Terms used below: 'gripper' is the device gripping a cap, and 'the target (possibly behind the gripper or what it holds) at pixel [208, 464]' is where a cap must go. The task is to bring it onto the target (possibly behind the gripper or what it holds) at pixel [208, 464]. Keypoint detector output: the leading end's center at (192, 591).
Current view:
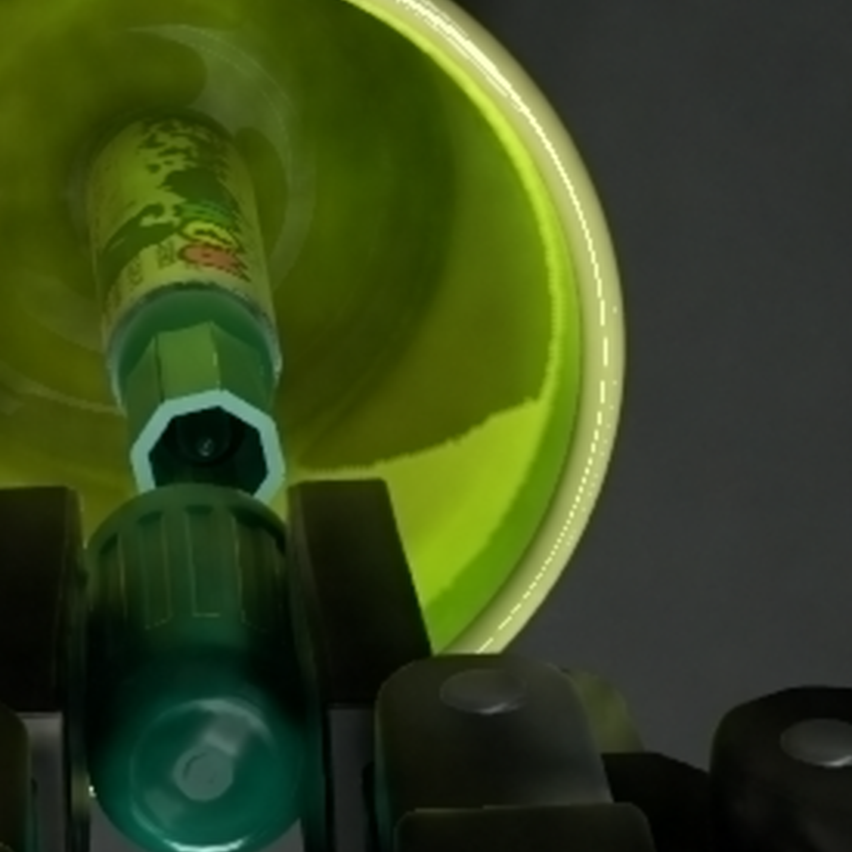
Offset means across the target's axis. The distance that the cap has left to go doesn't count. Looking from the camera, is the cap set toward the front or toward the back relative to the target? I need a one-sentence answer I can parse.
It is set toward the back.
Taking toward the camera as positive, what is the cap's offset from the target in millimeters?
-2 mm
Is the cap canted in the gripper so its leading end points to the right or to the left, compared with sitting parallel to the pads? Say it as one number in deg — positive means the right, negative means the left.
-1
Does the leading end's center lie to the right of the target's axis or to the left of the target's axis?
Left
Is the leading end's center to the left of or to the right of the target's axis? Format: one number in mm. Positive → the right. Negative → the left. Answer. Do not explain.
-3
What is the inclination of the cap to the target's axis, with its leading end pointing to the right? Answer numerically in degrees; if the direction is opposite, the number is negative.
0
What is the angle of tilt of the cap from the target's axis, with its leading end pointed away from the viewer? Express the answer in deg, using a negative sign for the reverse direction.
+1
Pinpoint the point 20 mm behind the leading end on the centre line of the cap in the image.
(200, 692)
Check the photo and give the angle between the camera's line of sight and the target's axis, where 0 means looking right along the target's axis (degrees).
18
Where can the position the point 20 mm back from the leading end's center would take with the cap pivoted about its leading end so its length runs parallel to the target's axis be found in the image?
(203, 694)
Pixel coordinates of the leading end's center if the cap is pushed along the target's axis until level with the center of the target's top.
(180, 485)
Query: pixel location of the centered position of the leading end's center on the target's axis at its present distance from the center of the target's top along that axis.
(223, 567)
